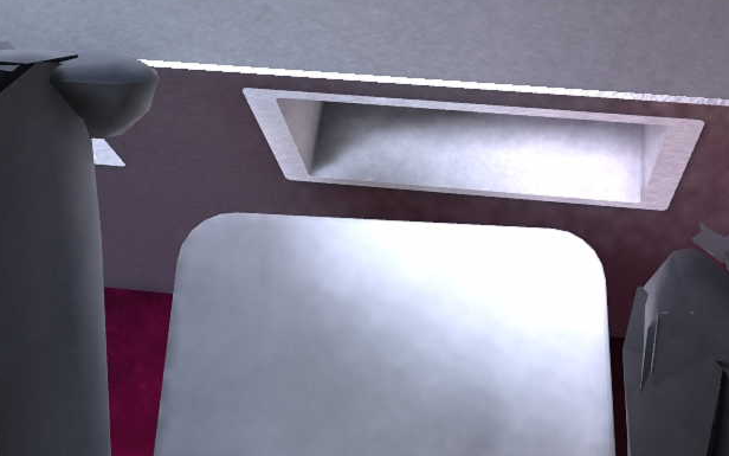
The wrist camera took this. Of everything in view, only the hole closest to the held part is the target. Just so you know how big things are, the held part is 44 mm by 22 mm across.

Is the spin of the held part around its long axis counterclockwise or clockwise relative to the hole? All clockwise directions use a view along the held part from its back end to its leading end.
clockwise

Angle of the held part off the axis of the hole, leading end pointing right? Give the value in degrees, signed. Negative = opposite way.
-6

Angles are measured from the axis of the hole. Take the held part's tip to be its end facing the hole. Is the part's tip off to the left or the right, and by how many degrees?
The left, 6°

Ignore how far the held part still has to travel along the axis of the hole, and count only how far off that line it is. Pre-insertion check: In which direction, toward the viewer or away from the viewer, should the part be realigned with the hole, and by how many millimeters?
Away from the viewer, 6.0 mm

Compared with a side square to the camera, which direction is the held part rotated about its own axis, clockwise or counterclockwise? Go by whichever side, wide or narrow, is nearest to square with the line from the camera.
clockwise

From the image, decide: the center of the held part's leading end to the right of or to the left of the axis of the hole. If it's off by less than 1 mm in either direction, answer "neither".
left
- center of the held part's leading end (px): (390, 252)
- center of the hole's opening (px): (469, 153)
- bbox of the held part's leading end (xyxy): [200, 208, 587, 288]
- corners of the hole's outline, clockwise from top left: (274, 97), (669, 125), (640, 203), (309, 176)
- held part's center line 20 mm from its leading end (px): (384, 431)
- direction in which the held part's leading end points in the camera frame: [0.02, -0.92, 0.39]
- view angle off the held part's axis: 71°
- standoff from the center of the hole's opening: 16.3 mm
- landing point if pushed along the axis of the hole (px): (407, 125)
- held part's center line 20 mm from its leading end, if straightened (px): (366, 430)
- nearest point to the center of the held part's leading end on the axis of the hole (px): (456, 276)
